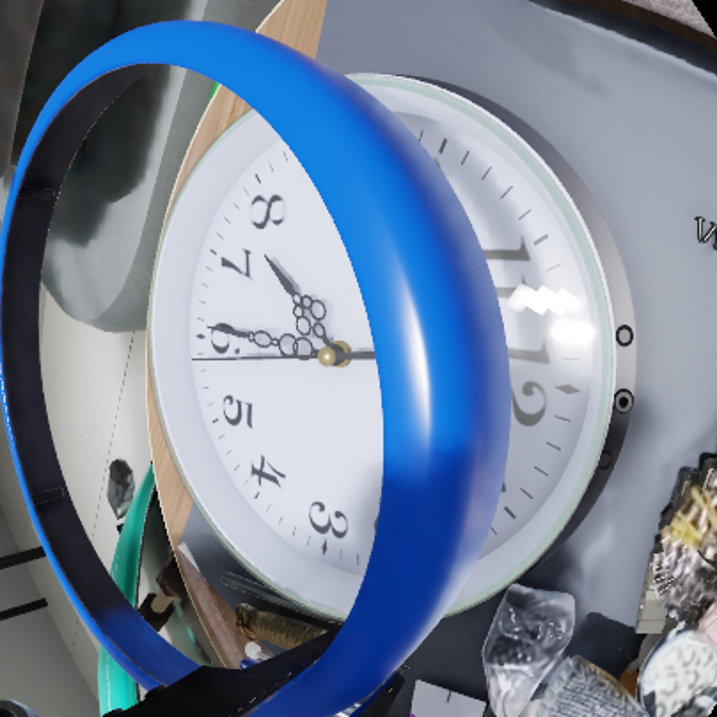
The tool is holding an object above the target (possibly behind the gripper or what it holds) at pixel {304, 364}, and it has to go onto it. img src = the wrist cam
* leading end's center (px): [149, 390]
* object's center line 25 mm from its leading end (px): [89, 401]
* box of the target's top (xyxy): [146, 74, 612, 626]
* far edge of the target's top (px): [151, 392]
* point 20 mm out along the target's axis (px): [270, 370]
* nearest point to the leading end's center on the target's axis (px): [208, 382]
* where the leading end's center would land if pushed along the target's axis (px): [242, 373]
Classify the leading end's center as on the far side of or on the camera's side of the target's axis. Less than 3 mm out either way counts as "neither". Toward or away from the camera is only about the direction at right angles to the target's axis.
far side
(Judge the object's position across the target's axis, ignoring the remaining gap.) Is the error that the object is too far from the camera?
Yes
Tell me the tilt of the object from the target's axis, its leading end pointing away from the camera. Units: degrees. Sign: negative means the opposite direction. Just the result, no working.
0.1
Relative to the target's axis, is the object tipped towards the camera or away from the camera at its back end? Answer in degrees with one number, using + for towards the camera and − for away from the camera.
0.1
